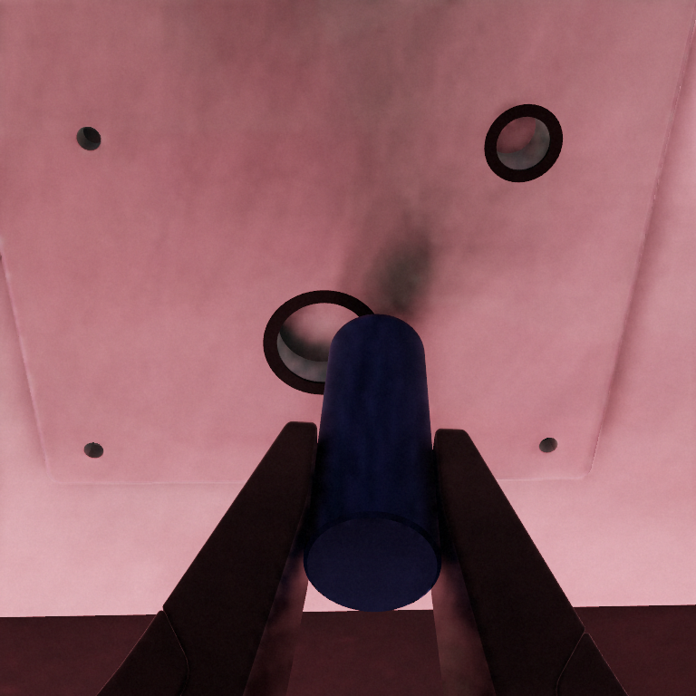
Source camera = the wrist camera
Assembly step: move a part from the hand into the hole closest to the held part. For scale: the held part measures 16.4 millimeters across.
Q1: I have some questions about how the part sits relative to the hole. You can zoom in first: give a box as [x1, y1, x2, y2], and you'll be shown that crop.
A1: [160, 160, 570, 570]
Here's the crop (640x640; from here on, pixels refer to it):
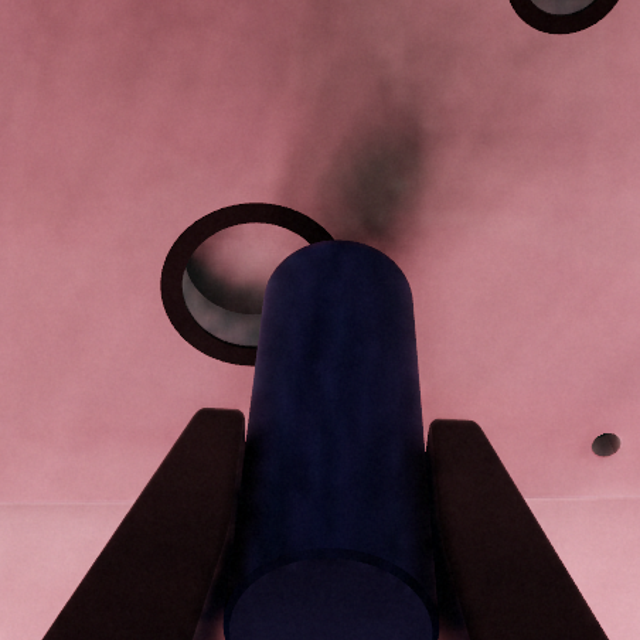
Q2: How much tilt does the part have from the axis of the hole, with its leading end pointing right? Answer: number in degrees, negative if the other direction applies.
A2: 5
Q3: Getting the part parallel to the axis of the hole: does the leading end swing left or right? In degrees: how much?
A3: 5 degrees left
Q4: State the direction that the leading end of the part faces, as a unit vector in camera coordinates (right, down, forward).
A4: [0.04, -0.50, 0.86]
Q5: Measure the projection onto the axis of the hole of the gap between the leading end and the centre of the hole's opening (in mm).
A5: 9.5
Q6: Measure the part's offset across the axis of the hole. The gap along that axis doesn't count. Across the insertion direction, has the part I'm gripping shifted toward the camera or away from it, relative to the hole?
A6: It has shifted toward the camera.
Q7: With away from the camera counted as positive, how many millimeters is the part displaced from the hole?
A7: -2.5 mm
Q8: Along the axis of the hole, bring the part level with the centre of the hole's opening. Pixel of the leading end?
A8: (331, 262)
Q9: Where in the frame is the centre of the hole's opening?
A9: (255, 287)
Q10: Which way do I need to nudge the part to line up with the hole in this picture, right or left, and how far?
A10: Left, 9.2 mm
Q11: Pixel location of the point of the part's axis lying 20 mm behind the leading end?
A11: (335, 410)
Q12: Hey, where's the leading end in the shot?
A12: (338, 303)
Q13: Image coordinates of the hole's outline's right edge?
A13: (328, 280)
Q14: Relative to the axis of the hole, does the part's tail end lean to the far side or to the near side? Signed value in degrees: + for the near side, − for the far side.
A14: 1
